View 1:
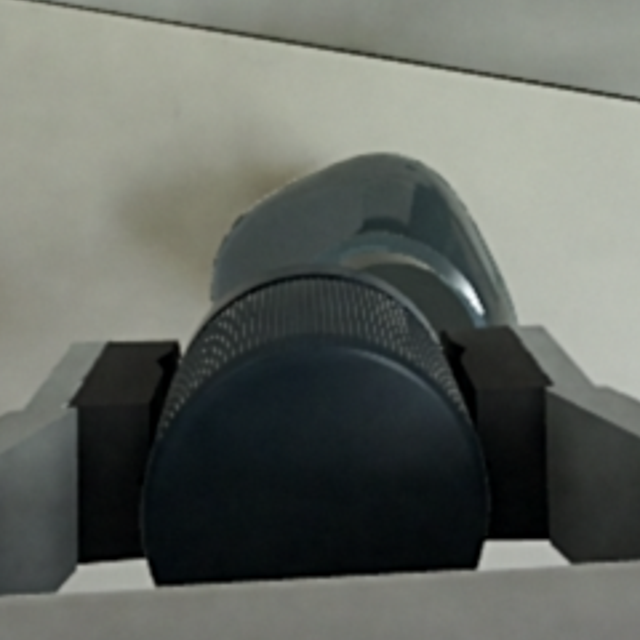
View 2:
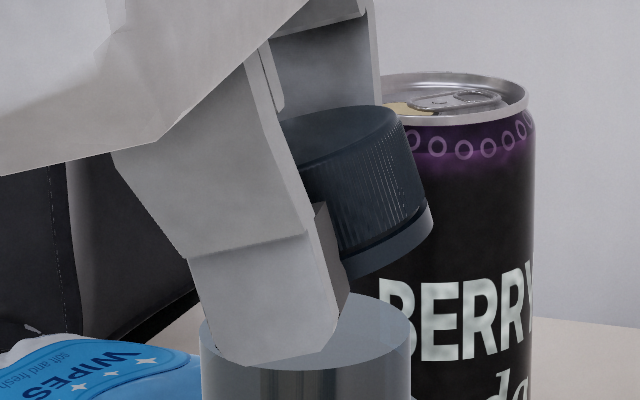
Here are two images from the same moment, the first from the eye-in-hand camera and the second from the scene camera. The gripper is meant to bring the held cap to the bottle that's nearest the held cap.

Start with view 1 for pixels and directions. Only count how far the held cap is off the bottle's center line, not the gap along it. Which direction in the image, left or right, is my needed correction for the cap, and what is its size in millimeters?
Right, 12.9 mm
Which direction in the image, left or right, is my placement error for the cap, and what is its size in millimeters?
Left, 12.9 mm
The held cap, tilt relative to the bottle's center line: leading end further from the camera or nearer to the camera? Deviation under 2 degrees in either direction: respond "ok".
nearer
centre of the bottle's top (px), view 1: (396, 376)
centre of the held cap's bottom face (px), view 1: (312, 402)
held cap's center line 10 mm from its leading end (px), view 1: (314, 456)
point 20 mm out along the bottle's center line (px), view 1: (423, 431)
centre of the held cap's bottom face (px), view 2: (316, 254)
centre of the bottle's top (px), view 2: (304, 327)
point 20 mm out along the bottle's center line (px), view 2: (301, 203)
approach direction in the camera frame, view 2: [0.02, 0.95, 0.30]
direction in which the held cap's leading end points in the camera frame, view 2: [0.29, 0.93, 0.25]
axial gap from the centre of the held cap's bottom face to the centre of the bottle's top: 7.3 mm
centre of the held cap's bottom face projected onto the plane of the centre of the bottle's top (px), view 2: (317, 296)
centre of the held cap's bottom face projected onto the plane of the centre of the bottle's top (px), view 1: (311, 384)
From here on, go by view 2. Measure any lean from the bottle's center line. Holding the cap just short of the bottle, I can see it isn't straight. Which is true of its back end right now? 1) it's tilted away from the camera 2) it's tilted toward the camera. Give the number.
1
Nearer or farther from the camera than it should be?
farther
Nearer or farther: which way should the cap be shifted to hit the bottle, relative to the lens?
Nearer
